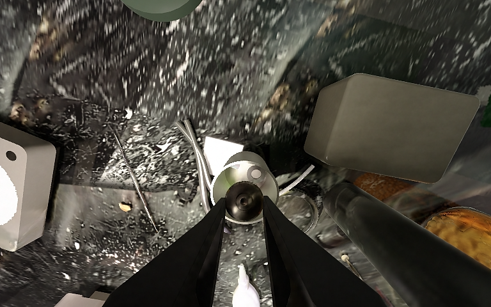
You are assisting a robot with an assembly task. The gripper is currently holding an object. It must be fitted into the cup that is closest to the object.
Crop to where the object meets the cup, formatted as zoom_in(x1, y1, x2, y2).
zoom_in(200, 120, 320, 240)
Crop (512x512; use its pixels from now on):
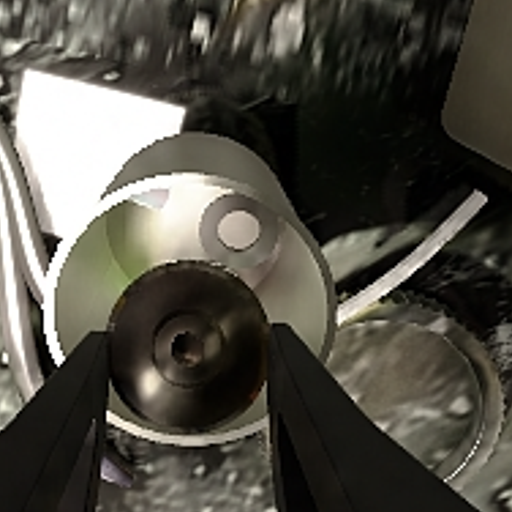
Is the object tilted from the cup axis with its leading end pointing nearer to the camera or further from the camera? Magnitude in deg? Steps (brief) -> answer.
If it were straight, the object would be seen about 30° from end-on
It's seen about 11° from end-on
Its tail end leans 30 - 11 = 19° nearer to the camera, so its leading end points further from the camera
Answer: further, 19 deg
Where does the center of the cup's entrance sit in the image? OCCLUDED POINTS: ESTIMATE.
(189, 316)
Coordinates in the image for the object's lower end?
(188, 341)
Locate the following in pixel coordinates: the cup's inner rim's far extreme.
(182, 437)
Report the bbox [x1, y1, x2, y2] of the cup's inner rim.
[54, 183, 326, 436]
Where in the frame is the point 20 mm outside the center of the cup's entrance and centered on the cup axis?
(186, 374)
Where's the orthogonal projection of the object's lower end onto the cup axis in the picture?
(188, 339)
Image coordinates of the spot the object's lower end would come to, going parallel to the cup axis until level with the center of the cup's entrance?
(189, 318)
